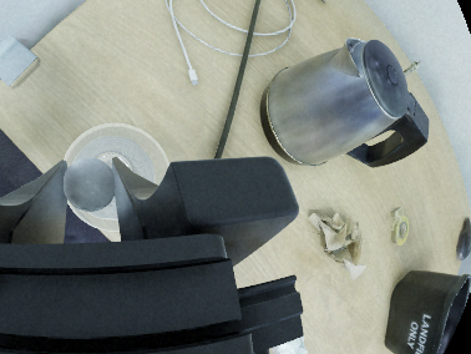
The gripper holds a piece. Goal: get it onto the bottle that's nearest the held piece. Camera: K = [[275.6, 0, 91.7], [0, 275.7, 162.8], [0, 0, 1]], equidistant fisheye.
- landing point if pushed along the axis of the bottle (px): [91, 185]
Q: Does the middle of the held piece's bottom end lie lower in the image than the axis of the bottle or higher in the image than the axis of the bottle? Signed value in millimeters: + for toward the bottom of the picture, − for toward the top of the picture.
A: 6.2
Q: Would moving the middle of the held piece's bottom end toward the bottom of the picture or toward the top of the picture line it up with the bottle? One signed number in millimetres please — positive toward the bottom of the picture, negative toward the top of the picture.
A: -6.2
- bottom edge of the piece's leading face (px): [90, 211]
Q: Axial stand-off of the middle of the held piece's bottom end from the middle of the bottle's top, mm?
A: Can't tell exactly from nearly end-on: about 4 to 21 mm. A look from the side would settle it.
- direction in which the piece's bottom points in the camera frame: [0.05, 0.14, 0.99]
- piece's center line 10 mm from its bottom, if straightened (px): [87, 184]
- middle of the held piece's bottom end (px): [90, 184]
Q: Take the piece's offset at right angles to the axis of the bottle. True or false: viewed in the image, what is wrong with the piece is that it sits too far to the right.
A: False
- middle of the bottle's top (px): [110, 174]
